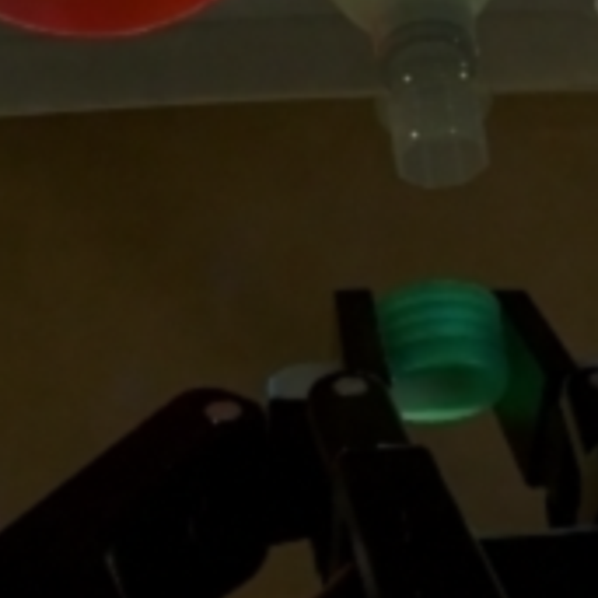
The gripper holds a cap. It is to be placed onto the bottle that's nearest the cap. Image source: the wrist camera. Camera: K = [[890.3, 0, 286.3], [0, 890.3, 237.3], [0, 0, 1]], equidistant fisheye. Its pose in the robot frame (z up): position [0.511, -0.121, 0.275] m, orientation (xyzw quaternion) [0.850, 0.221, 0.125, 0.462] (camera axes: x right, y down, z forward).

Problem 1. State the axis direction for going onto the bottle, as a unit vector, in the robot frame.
[0.00, 0.00, -1.00]

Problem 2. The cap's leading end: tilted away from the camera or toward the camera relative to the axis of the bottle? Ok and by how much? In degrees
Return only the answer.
2° away

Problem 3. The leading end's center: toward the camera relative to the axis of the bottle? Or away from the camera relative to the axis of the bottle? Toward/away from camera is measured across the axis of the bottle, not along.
away

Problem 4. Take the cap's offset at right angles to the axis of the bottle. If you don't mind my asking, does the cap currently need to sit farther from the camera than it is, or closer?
closer

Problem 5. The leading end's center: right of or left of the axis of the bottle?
left

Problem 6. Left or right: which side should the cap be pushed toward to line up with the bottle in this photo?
right

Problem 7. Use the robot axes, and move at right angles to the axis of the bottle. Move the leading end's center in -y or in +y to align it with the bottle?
+y

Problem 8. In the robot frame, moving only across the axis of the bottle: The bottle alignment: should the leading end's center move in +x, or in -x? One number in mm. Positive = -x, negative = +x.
-2.4
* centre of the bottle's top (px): (441, 159)
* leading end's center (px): (432, 314)
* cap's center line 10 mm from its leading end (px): (437, 362)
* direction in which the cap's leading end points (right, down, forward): [-0.01, -0.82, 0.57]
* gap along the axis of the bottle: 34.0 mm
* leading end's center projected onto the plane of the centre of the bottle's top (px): (417, 170)
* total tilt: 2°
